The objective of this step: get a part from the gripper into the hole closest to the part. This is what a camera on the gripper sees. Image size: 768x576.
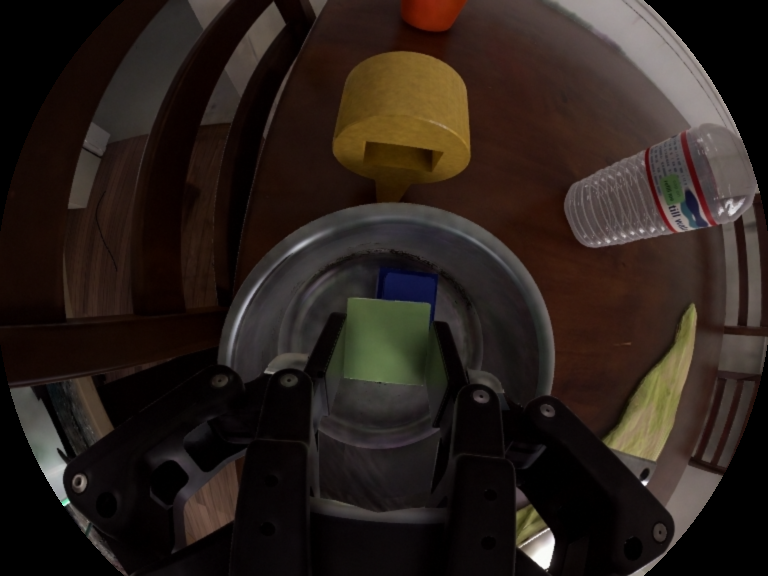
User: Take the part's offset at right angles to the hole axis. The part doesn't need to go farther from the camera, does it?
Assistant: No, it doesn't.
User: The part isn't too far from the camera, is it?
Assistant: Yes, it is.
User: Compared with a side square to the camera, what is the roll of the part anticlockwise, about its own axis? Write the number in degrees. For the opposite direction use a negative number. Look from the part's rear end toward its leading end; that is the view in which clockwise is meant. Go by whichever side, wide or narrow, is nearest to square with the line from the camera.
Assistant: +5
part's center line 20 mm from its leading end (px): (387, 348)
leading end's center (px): (390, 300)
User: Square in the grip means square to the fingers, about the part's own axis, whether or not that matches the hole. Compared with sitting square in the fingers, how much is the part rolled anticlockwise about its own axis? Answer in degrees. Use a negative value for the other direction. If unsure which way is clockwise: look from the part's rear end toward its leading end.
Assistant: +6
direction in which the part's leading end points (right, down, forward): [0.07, -1.00, 0.03]
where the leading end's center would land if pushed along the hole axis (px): (401, 162)
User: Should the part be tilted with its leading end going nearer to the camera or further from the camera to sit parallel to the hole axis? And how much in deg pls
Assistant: 0°
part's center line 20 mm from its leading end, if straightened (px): (386, 348)
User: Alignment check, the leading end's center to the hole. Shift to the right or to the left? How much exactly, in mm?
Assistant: 0.6 mm left
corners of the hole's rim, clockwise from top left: (363, 141), (444, 152), (431, 172), (362, 163)
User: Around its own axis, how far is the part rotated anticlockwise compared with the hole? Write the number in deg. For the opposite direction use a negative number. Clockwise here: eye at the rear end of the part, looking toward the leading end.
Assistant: +11
